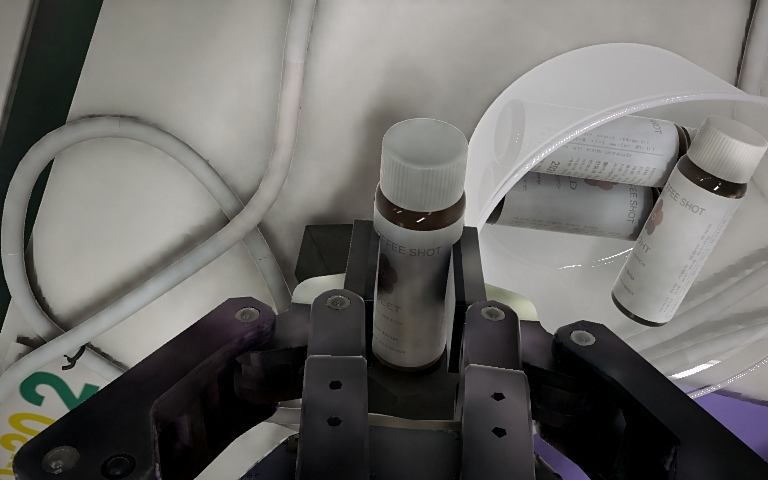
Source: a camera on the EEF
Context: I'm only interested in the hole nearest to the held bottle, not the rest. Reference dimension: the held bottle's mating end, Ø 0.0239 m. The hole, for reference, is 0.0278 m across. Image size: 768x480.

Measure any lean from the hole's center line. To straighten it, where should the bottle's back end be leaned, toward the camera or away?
It should be leaned away from the camera.
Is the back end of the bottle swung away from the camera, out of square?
No
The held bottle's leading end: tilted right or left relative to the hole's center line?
Right
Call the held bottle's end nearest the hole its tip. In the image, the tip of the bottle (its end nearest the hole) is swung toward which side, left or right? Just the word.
right
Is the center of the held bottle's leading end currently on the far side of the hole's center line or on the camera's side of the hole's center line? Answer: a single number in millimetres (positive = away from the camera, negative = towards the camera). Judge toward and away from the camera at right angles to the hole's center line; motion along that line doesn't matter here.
-4.3
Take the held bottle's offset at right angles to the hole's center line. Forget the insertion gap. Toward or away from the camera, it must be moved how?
Away from the camera
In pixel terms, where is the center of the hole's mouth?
(405, 343)
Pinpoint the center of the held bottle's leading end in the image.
(407, 343)
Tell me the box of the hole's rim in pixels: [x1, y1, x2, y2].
[363, 314, 446, 375]
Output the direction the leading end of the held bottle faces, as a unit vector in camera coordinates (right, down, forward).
[-0.04, 0.73, 0.69]
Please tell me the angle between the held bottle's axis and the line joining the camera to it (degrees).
39
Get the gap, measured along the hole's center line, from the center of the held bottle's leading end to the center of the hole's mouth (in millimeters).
4.1
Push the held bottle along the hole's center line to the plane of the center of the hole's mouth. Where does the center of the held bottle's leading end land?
(403, 352)
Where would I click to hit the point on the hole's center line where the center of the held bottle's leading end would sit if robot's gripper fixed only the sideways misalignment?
(408, 334)
